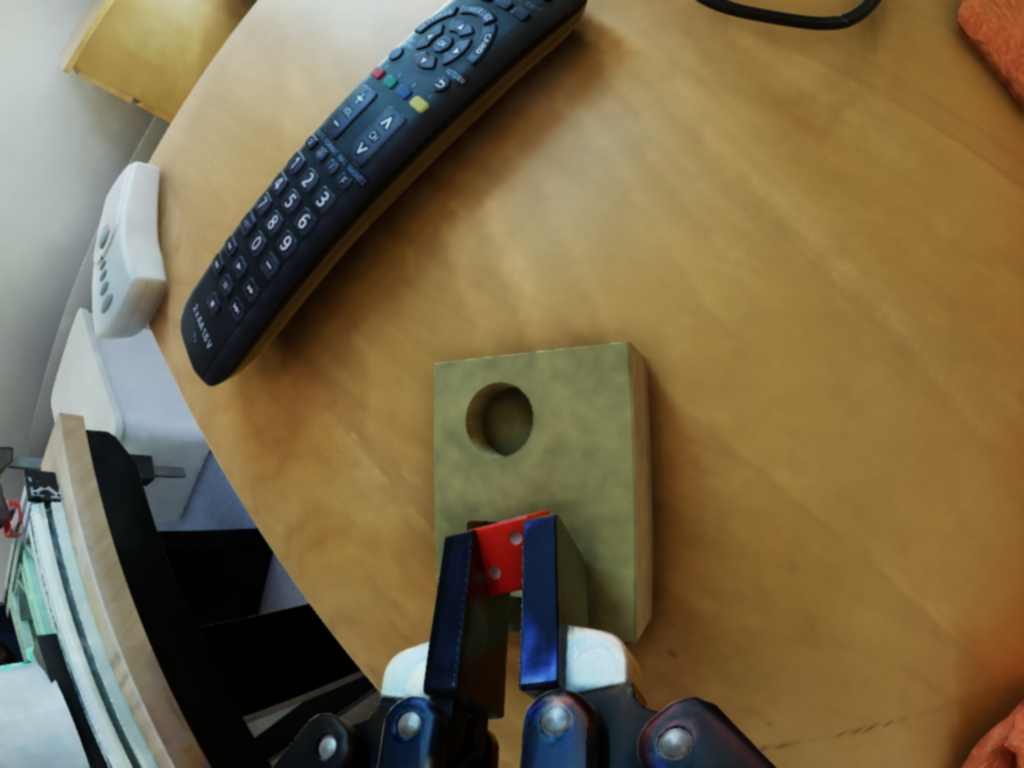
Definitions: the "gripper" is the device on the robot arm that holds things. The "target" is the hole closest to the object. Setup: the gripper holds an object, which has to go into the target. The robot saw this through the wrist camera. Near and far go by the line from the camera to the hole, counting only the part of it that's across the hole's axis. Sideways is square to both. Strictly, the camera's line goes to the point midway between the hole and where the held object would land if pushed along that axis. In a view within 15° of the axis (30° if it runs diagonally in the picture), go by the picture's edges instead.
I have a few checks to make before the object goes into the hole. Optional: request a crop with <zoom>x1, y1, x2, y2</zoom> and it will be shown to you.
<zoom>390, 460, 610, 680</zoom>
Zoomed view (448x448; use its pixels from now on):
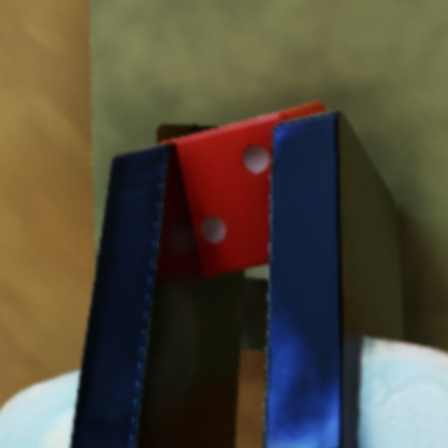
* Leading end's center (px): (281, 177)
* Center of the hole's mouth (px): (225, 201)
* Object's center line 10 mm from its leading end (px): (252, 190)
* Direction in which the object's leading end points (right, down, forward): [0.34, 0.15, 0.93]
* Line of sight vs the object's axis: 20°
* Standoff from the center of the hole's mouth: 0.21 cm
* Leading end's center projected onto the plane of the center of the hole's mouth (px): (287, 175)
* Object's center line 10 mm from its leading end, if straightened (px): (246, 191)

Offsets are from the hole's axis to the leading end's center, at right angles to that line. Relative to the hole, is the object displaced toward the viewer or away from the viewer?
Toward the viewer

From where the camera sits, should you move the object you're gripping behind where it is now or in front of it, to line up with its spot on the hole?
Behind

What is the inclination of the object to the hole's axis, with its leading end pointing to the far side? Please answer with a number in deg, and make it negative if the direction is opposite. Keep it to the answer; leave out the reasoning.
+4

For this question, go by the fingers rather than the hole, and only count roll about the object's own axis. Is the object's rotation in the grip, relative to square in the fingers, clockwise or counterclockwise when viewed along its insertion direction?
Counterclockwise

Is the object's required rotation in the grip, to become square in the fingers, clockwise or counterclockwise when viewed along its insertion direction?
Clockwise

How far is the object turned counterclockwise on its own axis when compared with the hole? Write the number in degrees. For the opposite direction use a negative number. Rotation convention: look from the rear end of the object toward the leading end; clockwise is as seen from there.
+15

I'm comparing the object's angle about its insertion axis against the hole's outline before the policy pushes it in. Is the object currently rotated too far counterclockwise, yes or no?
Yes.
